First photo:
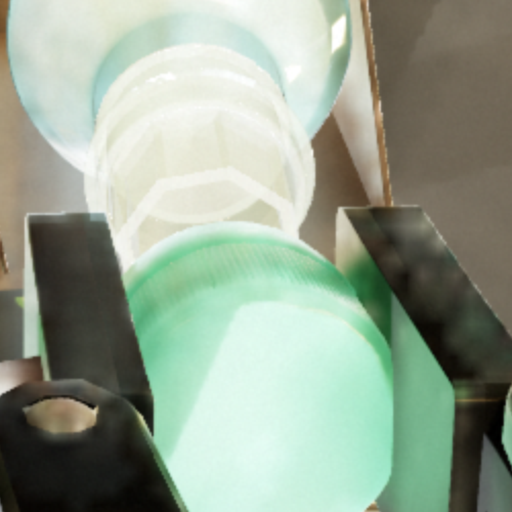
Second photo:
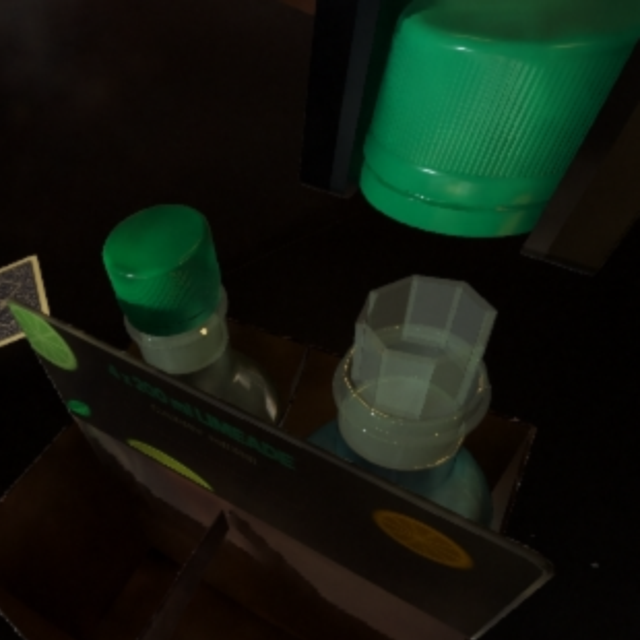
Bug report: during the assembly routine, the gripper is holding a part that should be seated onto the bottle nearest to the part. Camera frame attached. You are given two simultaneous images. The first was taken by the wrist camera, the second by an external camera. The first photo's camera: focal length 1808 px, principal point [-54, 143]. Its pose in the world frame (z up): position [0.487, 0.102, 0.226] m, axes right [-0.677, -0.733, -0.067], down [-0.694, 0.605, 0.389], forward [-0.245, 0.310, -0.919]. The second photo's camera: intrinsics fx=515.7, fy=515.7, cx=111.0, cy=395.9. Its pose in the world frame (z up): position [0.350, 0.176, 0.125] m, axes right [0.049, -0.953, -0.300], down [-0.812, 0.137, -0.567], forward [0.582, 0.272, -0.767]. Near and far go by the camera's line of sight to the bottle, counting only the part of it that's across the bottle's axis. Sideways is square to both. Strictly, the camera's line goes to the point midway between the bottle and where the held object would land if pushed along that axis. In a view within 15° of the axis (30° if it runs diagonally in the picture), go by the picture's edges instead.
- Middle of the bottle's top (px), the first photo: [210, 252]
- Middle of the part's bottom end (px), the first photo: [226, 345]
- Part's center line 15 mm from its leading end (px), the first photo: [254, 405]
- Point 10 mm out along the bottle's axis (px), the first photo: [216, 296]
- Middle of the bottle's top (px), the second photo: [423, 317]
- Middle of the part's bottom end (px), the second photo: [460, 184]
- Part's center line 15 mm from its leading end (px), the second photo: [511, 54]
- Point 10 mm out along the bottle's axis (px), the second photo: [434, 272]
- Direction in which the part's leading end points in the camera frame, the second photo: [0.14, 0.64, 0.76]
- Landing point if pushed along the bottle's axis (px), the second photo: [429, 309]
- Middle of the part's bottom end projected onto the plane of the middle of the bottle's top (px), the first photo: [210, 235]
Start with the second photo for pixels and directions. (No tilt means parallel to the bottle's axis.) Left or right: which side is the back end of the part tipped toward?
Right
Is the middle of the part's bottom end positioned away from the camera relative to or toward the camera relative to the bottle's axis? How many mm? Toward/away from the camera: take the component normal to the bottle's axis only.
Away, 1.9 mm
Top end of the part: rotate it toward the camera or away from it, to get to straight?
Toward
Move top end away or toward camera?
toward
